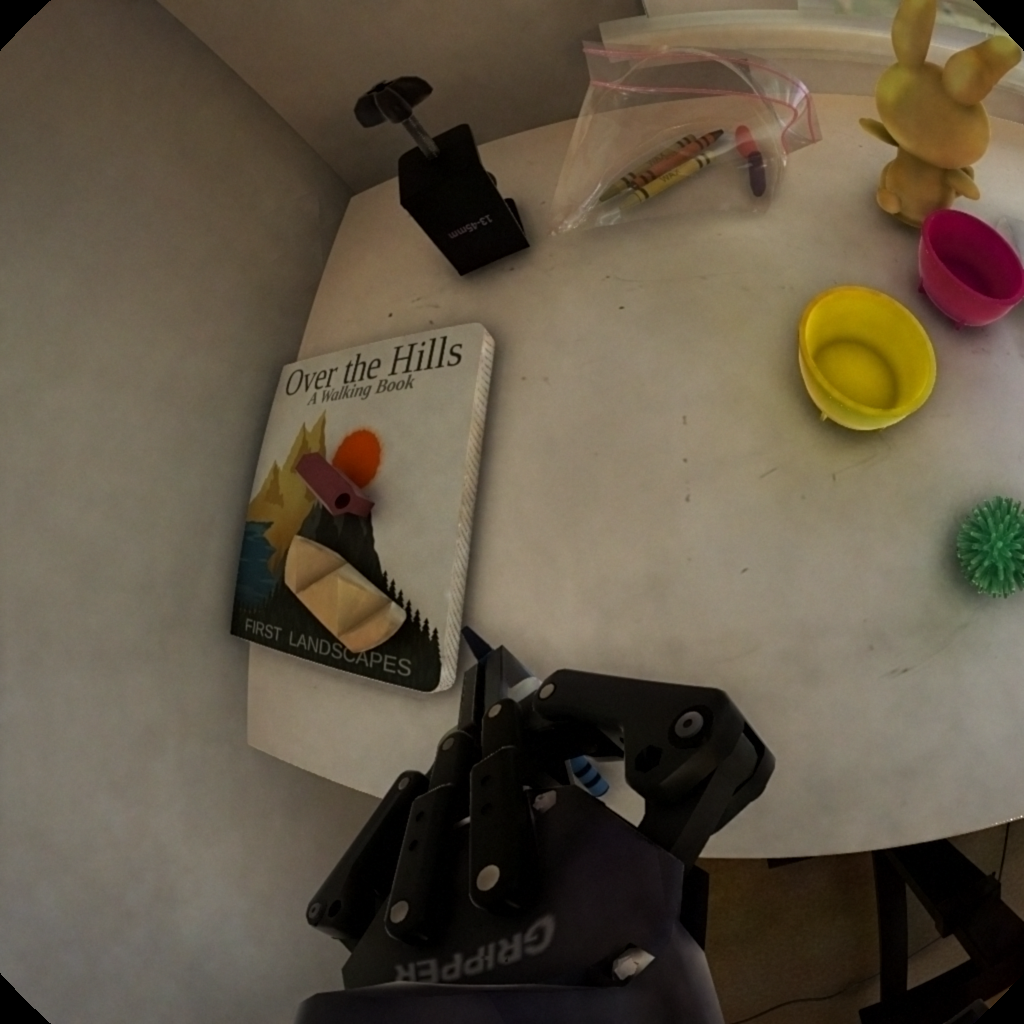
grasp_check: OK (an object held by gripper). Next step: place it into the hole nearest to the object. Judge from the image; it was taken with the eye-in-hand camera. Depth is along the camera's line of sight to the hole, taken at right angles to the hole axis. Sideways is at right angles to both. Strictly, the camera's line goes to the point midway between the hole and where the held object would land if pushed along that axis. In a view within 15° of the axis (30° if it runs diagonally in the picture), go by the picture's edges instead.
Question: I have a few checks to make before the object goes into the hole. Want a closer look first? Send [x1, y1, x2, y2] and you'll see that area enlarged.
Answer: [230, 430, 500, 700]
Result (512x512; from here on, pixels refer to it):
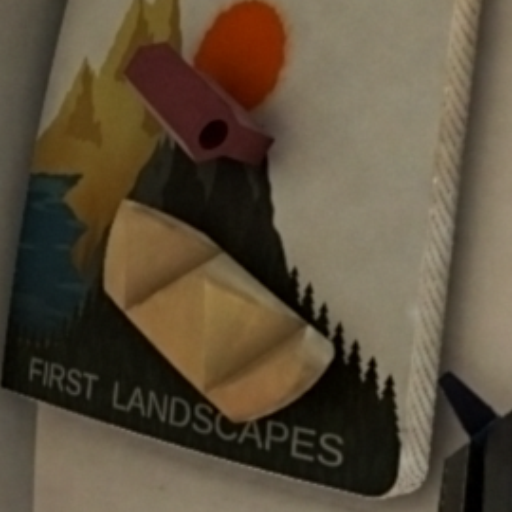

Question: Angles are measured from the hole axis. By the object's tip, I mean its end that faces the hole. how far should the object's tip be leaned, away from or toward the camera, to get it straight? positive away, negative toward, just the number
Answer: +22°

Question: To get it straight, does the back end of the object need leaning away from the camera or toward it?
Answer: Toward the camera
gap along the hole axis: 86.6 mm
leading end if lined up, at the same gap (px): (449, 367)
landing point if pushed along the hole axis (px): (207, 140)
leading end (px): (442, 374)

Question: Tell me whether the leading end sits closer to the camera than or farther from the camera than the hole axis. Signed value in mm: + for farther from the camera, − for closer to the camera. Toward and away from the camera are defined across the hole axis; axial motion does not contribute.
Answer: -0.1
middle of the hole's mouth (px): (213, 134)
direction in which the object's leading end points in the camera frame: [-0.62, -0.77, 0.12]
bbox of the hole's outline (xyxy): [198, 119, 228, 149]
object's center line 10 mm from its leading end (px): (474, 414)

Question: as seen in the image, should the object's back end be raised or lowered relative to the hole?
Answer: it should be raised.

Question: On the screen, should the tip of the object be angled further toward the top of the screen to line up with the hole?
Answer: No
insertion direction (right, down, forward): [-0.72, -0.54, 0.45]
